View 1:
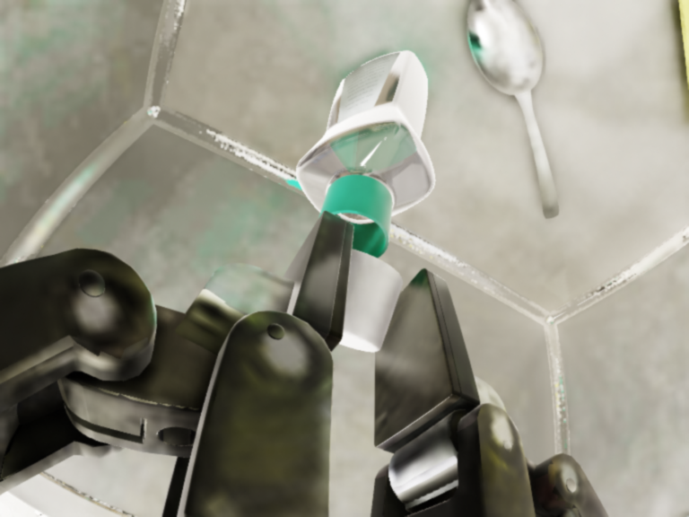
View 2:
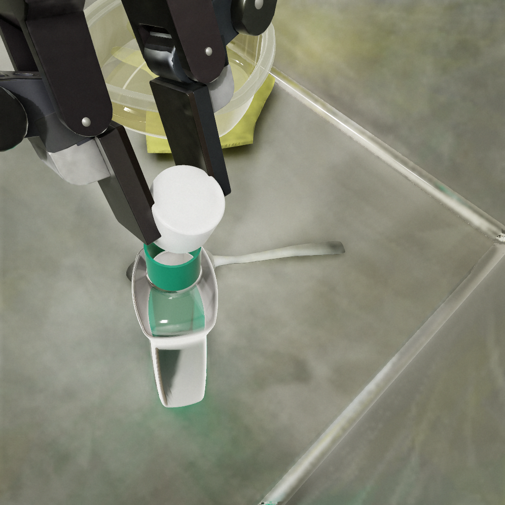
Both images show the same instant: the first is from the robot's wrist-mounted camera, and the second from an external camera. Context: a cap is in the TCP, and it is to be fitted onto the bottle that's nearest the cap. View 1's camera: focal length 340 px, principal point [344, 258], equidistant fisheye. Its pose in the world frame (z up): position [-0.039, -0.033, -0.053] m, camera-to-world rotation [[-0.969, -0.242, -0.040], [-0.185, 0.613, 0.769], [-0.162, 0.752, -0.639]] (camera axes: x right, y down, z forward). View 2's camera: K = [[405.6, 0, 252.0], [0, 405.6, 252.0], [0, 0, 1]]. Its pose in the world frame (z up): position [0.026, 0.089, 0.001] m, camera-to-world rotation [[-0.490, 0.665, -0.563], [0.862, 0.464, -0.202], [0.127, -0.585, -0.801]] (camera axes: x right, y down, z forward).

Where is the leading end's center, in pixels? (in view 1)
[358, 269]
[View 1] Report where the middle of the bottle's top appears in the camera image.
[351, 238]
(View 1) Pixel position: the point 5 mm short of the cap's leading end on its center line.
[352, 287]
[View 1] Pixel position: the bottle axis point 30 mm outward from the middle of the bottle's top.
[330, 338]
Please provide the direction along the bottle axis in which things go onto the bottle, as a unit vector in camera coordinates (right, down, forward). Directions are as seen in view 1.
[0.16, -0.75, 0.64]
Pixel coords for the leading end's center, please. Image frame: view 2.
[178, 220]
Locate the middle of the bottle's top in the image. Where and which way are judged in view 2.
[172, 244]
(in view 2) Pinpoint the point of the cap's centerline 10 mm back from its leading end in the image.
[183, 209]
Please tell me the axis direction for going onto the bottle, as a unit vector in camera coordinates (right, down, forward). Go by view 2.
[-0.13, 0.58, 0.80]
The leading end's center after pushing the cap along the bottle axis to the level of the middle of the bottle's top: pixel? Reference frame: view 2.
[178, 238]
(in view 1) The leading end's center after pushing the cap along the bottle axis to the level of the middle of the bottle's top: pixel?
[363, 242]
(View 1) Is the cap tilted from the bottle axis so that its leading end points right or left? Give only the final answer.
right
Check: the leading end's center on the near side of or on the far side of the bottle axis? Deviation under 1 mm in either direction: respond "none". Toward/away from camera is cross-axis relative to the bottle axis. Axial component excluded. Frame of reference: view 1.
none
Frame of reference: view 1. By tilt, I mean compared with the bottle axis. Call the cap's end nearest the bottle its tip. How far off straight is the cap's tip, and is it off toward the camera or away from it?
19°, toward the camera
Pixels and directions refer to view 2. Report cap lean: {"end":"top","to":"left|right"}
{"end":"top","to":"right"}
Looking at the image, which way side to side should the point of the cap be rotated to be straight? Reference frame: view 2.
Right
